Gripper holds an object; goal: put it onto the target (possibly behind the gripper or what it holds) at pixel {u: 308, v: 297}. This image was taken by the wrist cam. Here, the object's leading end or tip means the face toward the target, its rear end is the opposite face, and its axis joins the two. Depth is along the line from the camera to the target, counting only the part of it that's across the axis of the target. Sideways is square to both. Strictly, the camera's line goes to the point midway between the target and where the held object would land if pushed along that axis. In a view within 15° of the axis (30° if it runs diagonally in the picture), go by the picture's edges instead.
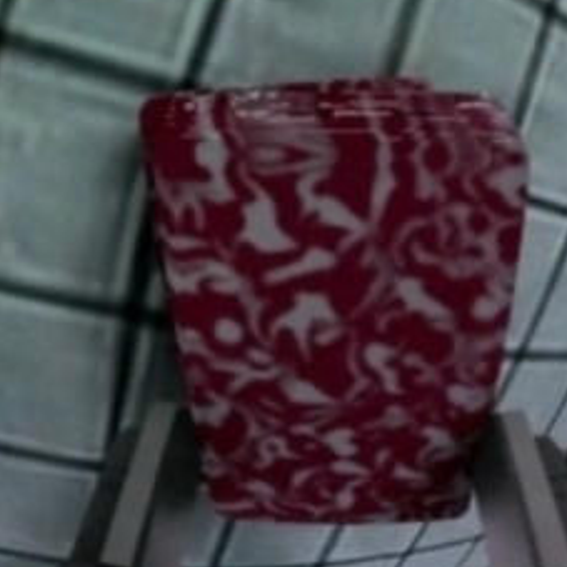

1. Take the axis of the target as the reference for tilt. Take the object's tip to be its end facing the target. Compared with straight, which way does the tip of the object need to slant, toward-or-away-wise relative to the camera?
Toward the camera

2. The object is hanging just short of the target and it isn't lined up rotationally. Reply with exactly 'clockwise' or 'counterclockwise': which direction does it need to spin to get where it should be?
counterclockwise

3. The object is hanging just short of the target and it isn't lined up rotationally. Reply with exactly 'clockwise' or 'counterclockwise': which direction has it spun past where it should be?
clockwise

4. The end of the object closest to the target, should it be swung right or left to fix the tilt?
It should be swung left.

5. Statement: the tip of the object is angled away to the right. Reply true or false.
true

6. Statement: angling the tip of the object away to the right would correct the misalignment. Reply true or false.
false
